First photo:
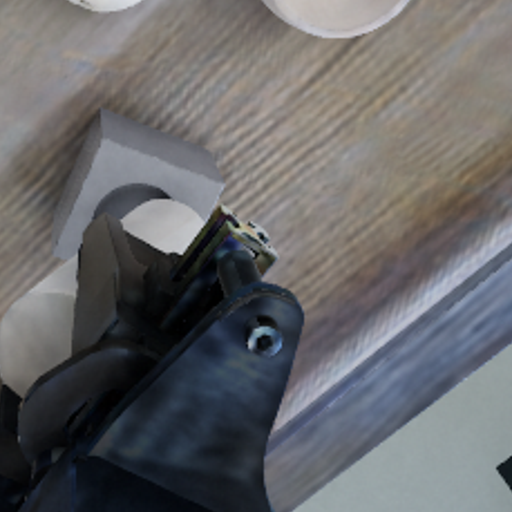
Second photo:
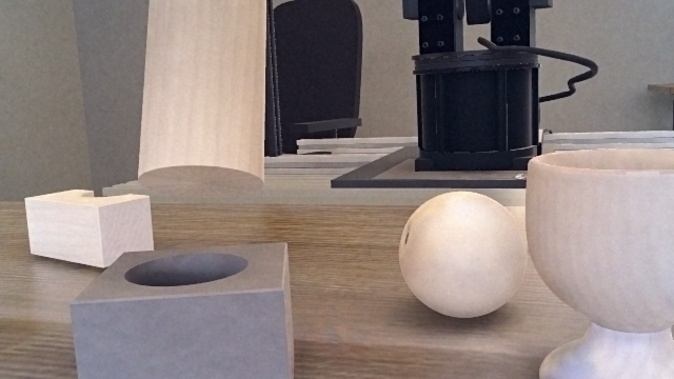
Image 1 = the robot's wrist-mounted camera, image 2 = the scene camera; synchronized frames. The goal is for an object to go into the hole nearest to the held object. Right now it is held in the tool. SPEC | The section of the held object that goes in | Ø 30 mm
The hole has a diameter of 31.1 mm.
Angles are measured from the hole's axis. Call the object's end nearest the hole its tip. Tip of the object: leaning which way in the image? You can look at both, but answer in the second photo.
Left
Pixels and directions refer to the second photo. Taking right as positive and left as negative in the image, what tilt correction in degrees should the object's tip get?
6.7°
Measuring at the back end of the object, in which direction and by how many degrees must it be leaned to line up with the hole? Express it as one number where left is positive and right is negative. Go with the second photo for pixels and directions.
+6.7°
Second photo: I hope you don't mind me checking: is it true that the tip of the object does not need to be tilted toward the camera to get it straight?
Yes
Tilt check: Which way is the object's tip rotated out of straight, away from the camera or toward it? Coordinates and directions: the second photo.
The tip is rotated 22.6° toward the camera.
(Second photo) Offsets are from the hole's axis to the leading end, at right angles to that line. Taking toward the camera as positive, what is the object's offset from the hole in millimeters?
6.5 mm
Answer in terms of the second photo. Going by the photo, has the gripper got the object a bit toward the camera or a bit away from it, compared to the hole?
A bit toward the camera, 6.5 mm.
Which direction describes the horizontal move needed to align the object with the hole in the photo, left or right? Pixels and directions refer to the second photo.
Left
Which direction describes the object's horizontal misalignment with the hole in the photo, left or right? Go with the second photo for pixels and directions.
Right
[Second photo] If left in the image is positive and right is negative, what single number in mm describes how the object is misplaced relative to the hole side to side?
-5.3 mm
